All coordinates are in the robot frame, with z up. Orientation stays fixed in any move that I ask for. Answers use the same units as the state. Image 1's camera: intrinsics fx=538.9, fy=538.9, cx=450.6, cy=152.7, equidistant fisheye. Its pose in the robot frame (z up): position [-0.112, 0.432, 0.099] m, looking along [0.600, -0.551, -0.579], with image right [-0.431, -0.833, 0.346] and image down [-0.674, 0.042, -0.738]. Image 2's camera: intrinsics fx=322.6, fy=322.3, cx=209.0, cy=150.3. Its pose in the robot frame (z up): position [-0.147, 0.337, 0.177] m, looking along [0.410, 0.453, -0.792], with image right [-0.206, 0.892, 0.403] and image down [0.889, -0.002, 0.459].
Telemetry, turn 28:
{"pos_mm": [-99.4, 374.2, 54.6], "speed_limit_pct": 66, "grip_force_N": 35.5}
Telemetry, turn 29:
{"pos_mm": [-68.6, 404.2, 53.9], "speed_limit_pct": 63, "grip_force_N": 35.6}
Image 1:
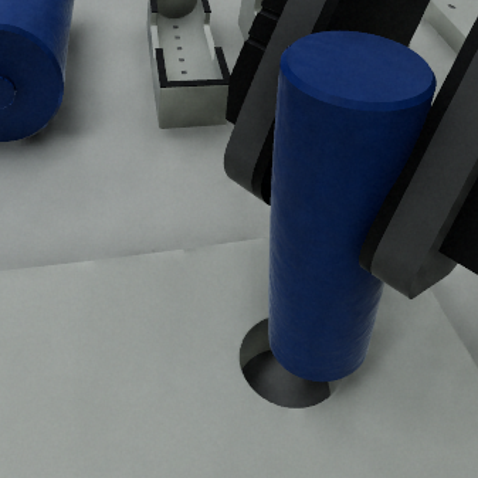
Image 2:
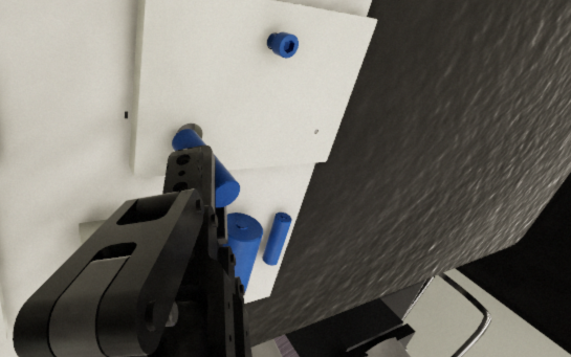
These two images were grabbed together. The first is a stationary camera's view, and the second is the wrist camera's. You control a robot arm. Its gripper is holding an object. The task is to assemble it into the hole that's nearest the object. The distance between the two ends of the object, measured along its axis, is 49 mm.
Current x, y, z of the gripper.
[-68.6, 404.2, 53.9]
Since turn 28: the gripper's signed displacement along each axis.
[30.8, 30.0, -0.7]
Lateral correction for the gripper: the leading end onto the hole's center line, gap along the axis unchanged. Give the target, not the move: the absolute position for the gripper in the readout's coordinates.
[-69.3, 408.4, 53.9]
